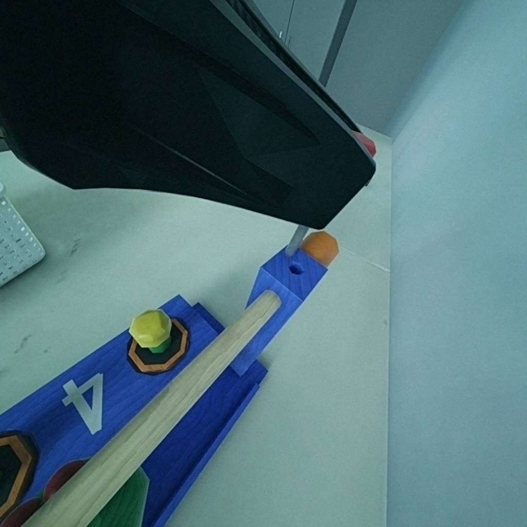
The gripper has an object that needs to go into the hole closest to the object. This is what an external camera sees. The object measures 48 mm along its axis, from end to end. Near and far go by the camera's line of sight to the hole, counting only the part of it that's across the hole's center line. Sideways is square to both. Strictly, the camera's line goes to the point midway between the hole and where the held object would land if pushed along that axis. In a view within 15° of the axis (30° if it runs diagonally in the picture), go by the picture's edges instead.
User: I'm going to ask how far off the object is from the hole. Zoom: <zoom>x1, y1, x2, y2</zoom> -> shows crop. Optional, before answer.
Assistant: <zoom>250, 200, 350, 300</zoom>
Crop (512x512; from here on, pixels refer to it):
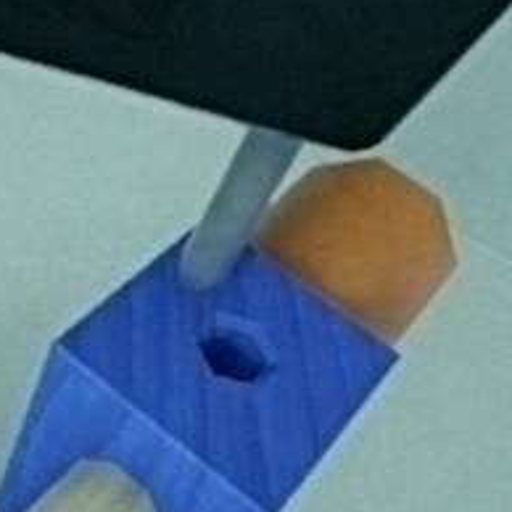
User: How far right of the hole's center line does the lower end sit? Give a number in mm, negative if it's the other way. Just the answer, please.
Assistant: -5.9
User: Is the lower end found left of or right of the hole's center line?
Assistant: left
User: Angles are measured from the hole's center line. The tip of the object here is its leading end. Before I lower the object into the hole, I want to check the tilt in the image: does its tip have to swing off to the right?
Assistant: Yes
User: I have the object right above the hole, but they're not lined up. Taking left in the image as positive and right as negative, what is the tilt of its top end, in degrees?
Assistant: -2°
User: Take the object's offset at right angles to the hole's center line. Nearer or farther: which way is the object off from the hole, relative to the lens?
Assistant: Farther
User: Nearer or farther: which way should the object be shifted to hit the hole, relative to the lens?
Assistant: Nearer
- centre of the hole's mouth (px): (236, 349)
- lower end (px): (191, 286)
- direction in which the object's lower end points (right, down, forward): [-0.26, 0.61, 0.75]
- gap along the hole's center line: 1.1 mm
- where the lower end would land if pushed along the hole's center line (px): (187, 294)
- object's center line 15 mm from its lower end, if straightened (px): (257, 156)
